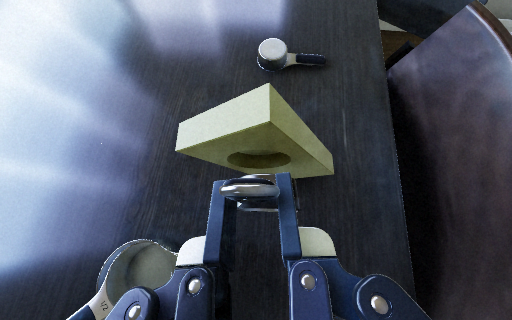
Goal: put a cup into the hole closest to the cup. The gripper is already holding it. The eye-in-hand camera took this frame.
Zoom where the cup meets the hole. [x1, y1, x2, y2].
[200, 100, 330, 230]
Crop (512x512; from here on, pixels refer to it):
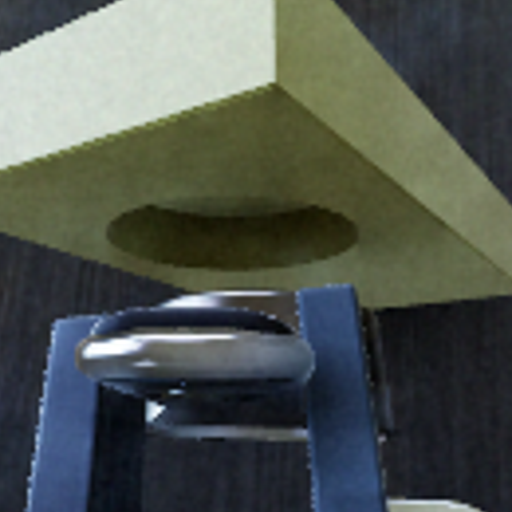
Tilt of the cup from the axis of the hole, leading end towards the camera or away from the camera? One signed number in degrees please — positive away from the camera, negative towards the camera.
1.2
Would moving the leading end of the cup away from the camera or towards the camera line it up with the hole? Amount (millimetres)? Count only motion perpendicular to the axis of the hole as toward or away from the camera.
Hard to tell from this view: probably between 9.0 mm towards and 5.0 mm away. I'd look again from closer, or from another side.
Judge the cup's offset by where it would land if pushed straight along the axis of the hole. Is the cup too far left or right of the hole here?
right
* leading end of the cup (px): (254, 315)
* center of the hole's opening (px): (232, 239)
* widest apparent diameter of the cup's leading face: 240 px
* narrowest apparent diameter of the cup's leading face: 51 px
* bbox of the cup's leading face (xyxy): [135, 286, 376, 336]
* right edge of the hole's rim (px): (358, 239)
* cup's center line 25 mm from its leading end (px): (254, 423)
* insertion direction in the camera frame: [0.01, -0.96, 0.29]
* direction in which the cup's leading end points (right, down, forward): [0.02, -0.95, 0.31]
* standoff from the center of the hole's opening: 20.0 mm
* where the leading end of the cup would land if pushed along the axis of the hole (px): (254, 235)
